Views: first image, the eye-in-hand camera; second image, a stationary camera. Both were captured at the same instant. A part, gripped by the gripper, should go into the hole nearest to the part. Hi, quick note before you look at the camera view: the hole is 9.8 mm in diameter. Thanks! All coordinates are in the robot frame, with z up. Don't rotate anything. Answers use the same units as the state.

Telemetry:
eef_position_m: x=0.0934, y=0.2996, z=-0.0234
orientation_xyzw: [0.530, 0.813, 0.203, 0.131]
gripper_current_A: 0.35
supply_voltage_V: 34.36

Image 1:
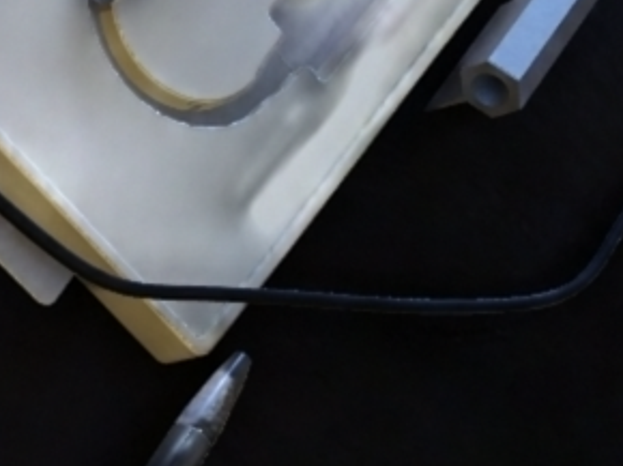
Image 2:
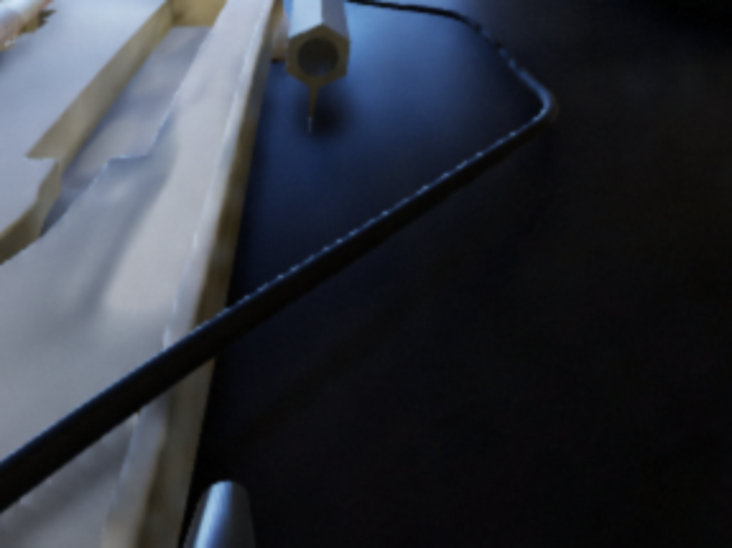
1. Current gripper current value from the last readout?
0.35 A
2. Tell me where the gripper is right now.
x=0.0934, y=0.2996, z=-0.0234
